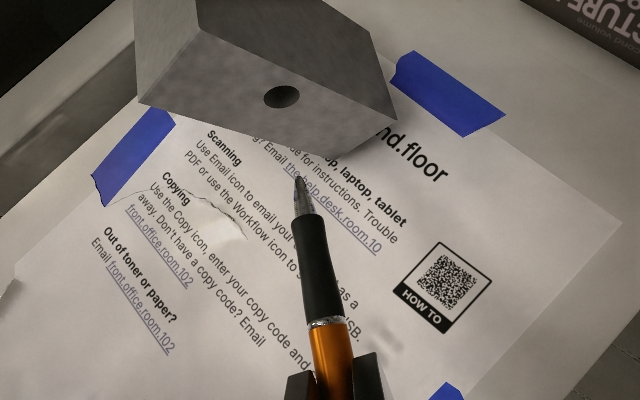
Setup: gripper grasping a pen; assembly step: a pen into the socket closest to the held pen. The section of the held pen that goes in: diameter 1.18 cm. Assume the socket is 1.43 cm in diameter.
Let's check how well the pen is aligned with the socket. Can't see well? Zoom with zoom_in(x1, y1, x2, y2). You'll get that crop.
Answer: zoom_in(200, 50, 470, 320)
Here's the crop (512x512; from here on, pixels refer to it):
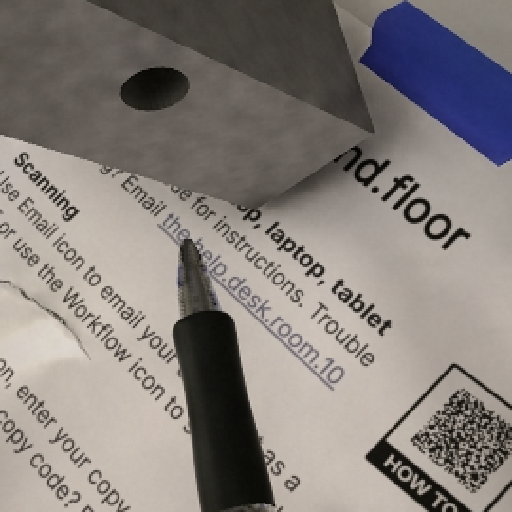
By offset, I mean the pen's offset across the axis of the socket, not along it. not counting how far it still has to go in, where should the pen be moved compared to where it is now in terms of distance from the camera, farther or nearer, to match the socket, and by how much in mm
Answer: nearer, 3.9 mm
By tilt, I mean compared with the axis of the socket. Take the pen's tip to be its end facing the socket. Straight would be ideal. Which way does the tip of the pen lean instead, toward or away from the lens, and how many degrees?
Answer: Away from the lens, 6°
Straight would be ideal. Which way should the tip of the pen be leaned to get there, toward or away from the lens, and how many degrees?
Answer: Toward the lens, 6°
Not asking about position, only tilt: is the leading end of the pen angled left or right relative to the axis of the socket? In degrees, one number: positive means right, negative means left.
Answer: 1
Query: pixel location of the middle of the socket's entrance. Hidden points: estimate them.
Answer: (155, 89)
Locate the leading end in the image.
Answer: (186, 241)
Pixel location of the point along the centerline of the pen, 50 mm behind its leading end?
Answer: (235, 495)
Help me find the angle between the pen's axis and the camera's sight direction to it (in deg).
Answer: 58°
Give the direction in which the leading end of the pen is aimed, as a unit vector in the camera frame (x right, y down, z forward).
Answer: [-0.19, -0.86, 0.47]
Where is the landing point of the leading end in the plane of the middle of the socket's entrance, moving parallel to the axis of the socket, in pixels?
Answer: (157, 101)
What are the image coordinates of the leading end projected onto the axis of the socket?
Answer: (184, 232)
